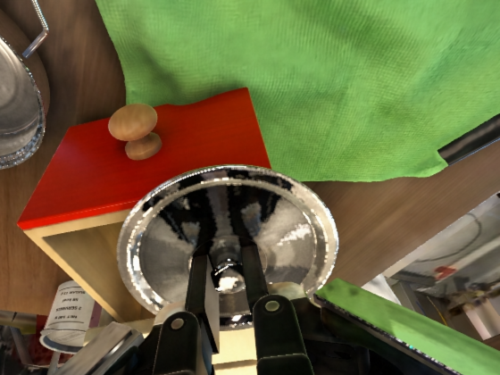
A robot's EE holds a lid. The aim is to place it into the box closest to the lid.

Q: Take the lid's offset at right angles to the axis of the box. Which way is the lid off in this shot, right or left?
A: It's off to the right.
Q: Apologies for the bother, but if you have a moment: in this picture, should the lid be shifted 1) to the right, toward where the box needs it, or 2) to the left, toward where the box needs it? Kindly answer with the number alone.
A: 2
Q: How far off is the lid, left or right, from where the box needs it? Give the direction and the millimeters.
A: 23 mm right
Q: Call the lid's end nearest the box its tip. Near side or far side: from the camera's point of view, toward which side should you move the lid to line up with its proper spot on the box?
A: Far side
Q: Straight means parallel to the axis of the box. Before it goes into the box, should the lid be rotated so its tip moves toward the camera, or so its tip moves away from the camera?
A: It should be rotated so its tip moves toward the camera.
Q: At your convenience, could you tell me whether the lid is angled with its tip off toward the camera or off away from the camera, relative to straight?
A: Away
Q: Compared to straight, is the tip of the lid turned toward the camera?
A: No
